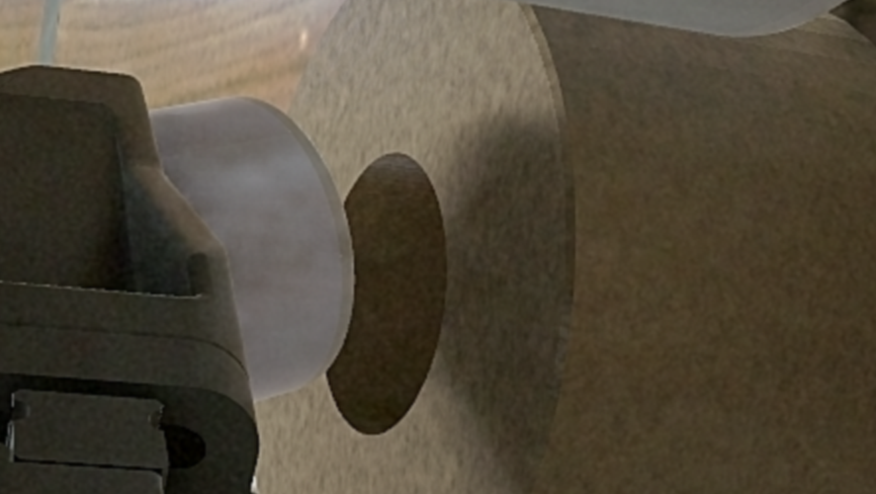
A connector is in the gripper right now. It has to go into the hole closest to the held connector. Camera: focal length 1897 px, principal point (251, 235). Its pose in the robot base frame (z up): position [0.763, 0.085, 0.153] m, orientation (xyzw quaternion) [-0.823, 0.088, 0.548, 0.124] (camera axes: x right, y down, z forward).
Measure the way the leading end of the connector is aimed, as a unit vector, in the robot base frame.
[-0.13, 0.33, -0.93]
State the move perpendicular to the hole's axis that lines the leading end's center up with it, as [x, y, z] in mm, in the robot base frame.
[-15.9, 0.6, 0.0]
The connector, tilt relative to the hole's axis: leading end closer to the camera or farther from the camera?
Farther
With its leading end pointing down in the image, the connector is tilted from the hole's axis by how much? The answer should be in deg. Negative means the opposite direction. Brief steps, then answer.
Leading end at (263, 243)
10 mm back along its center line: (189, 259)
If it were straight, that would be at (180, 233)
The difference has a component of 25.1 px down in the image
At about 9.11 px/mm, that's 25.1 / 9.11 = 2.8 mm
Its back end leans asin(2.8 / 10) = 16° that way, so its leading end points up in the image
Answer: -16
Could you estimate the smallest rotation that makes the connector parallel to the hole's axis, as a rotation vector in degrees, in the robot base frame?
[-20, -8, 0]
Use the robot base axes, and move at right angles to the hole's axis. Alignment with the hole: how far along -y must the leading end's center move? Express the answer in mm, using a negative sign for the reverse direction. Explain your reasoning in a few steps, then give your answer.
Move down in the image ≈ 4.4 mm, along [-0.31, -0.95, 0.00]
Move farther from the camera ≈ 15.3 mm, along [-0.95, 0.31, 0.00]
y: 4.4 × -0.95 + 15.3 × 0.31 = 0.6 mm
Answer: -0.6
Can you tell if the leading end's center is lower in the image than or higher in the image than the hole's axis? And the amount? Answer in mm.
Higher, 4.4 mm
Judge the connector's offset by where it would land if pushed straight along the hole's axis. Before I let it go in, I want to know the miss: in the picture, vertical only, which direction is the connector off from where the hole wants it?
Up
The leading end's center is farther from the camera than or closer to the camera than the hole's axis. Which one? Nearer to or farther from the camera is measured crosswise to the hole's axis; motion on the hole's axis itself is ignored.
Closer
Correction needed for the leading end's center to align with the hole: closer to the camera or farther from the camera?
Farther
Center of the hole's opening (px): (379, 293)
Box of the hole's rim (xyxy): [320, 152, 446, 434]
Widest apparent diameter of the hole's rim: 283 px
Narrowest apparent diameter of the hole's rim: 123 px
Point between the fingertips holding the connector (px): (55, 231)
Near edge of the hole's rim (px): (445, 301)
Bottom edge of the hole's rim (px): (364, 434)
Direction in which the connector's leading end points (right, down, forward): [0.81, -0.18, 0.56]
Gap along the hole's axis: 22.3 mm
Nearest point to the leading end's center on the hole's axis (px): (211, 275)
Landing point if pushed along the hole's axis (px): (440, 263)
